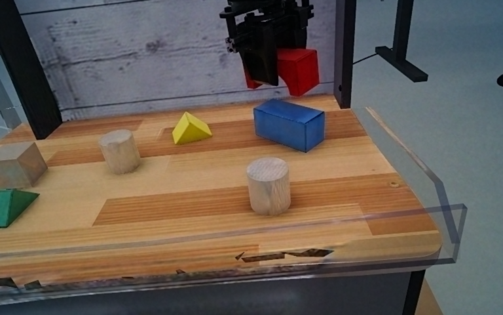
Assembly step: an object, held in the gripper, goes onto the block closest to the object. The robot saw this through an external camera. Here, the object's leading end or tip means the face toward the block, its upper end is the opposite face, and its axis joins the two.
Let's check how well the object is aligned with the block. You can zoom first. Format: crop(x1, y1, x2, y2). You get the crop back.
crop(220, 20, 360, 160)
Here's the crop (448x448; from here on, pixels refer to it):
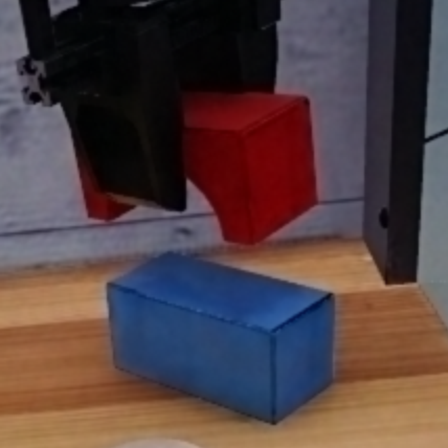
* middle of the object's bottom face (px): x=198, y=211
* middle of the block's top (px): x=216, y=287
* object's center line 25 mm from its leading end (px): x=185, y=122
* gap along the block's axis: 1.9 cm
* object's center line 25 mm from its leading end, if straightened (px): x=193, y=121
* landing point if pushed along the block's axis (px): x=202, y=275

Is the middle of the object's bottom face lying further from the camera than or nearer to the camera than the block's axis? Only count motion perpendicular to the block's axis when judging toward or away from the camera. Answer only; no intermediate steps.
further

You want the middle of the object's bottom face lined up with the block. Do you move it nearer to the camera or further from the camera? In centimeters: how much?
nearer, 0.9 cm

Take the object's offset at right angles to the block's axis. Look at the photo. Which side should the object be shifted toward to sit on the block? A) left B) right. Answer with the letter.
B

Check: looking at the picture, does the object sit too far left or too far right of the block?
Too far left

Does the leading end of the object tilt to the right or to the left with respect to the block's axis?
right
